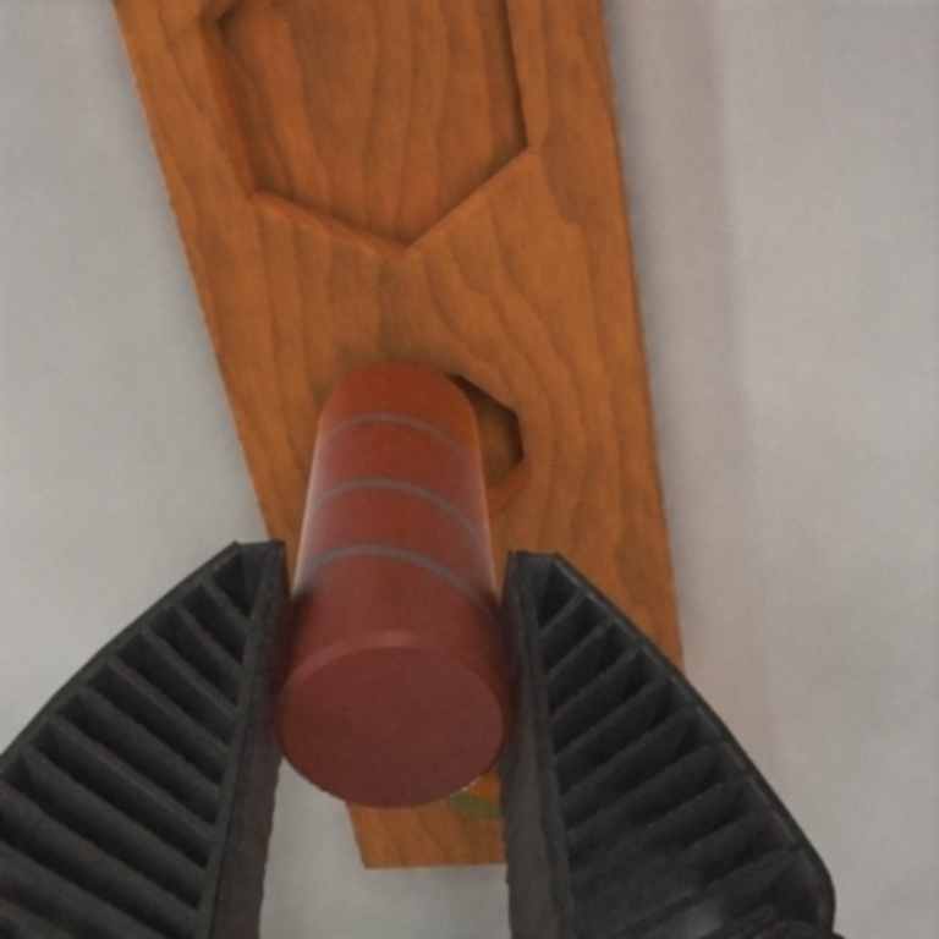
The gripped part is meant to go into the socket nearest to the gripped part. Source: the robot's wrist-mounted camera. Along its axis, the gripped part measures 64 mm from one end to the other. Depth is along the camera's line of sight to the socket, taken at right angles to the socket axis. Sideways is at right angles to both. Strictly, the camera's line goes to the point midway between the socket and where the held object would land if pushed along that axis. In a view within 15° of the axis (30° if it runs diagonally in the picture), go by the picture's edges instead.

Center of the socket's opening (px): [443, 456]
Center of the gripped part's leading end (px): [398, 431]
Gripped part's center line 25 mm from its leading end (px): [396, 520]
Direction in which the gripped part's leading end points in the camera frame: [-0.05, -0.50, 0.86]
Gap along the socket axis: 4 mm
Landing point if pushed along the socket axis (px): [403, 420]
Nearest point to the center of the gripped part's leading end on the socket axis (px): [438, 468]
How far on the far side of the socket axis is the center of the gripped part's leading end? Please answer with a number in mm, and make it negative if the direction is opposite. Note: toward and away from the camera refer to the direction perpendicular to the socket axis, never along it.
-3
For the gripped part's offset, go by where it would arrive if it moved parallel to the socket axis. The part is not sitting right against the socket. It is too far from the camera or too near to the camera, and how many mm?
Too near to the camera, by 3 mm.
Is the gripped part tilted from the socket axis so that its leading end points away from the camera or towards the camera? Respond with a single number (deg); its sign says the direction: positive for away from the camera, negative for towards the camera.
-0.6
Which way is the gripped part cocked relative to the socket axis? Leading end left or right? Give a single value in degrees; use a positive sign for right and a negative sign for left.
-11.8
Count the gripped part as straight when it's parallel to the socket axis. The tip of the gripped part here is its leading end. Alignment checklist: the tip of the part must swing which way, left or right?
right
